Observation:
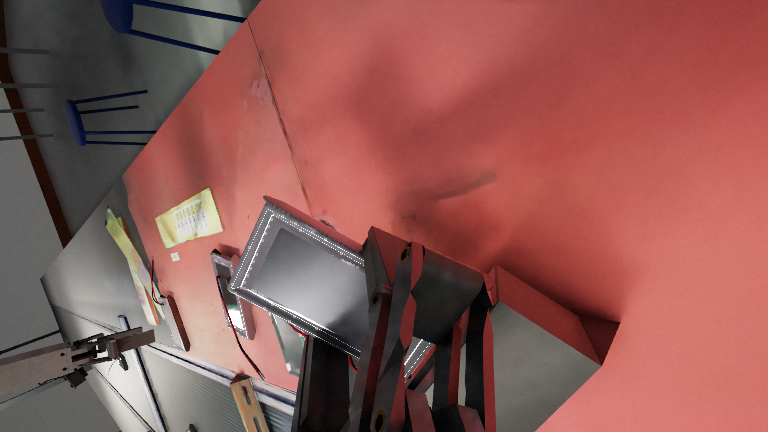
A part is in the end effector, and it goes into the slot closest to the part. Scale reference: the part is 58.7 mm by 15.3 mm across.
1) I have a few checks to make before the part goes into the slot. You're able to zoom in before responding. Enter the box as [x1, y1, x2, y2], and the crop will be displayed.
[130, 22, 540, 432]
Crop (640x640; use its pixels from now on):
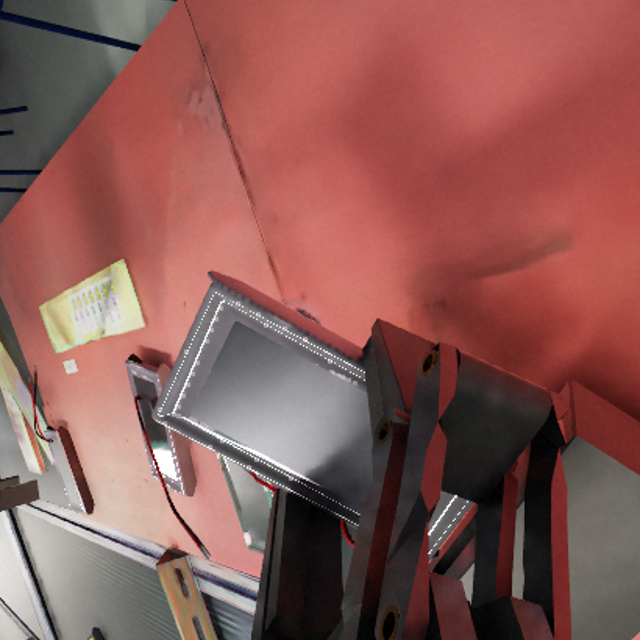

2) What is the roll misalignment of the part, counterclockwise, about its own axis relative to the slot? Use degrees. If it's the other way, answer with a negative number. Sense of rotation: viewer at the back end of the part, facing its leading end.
1

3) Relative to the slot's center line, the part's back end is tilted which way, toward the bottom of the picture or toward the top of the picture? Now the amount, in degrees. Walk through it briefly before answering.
Leading end at (477, 503)
50 mm back along its center line: (353, 435)
If it were straight, that would be at (359, 424)
The difference has a component of 12.6 px toward the bottom of the picture
At about 2.9 px/mm, that's 12.6 / 2.9 = 4.3 mm
Its back end leans asin(4.3 / 50) = 5° that way, so its leading end points toward the top of the picture
So: down, 5°

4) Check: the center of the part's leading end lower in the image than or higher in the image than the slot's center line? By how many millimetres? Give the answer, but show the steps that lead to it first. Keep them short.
Leading end at (477, 503), slot at (468, 532)
Gap along the axis ≈ 2.2 mm
Pushed straight in, it lands at (483, 506)
Its miss has a component of 29.3 px toward the top of the picture
Scale that way ≈ 2.95 px/mm
Offset = 29.3 / 2.95 = 9.9 mm
So: higher, 9.9 mm

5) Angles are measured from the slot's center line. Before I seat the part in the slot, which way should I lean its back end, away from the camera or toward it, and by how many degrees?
Away from the camera, by 8 degrees.

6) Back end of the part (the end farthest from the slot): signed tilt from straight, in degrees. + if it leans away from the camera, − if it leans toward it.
-8°

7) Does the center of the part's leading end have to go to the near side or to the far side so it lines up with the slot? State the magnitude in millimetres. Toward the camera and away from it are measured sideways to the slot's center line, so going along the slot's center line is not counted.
Hard to tell from this view: somewhere between 5.0 mm to the near side and 6.0 mm to the far side. A closer look or another angle would help.
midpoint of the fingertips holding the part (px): (350, 417)
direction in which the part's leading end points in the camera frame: [0.87, 0.49, 0.06]
